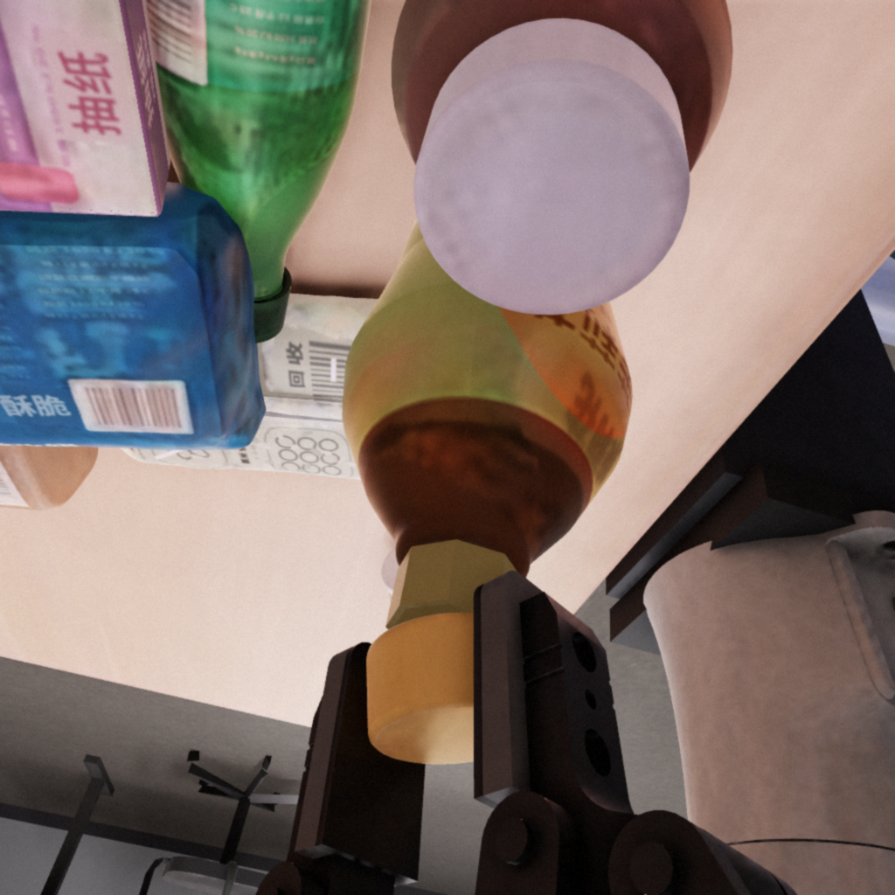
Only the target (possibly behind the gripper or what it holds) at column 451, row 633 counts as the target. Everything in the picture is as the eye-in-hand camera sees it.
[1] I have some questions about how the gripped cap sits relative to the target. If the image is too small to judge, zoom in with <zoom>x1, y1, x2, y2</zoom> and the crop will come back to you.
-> <zoom>340, 560, 620, 840</zoom>
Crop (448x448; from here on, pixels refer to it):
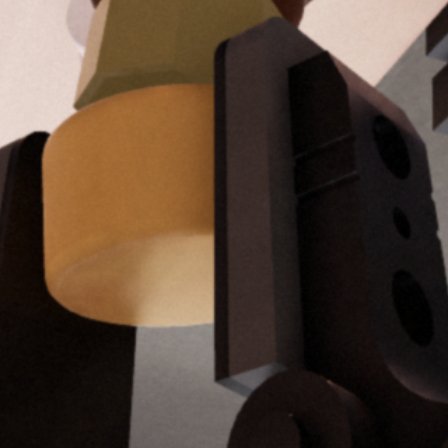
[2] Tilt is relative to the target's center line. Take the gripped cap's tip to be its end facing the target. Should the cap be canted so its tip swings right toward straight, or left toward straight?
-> Right
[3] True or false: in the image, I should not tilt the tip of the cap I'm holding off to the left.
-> True
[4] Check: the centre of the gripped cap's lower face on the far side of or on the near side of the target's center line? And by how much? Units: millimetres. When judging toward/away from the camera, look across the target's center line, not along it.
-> near side, 0.3 mm
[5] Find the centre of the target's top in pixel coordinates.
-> [178, 117]
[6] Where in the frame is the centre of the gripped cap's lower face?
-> [175, 143]
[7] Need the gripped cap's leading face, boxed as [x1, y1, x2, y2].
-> [42, 78, 305, 197]
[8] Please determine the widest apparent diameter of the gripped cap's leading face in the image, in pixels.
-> 264 px
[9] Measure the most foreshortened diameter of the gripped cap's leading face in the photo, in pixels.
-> 117 px
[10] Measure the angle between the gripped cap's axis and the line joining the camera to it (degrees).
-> 65°
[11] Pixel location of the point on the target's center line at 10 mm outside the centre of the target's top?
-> [166, 198]
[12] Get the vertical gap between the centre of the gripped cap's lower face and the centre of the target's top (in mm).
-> 3.4 mm
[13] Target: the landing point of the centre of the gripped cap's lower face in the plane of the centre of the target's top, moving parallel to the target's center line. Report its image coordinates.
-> [179, 116]
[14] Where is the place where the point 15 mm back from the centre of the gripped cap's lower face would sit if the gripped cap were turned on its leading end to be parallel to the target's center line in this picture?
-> [156, 271]
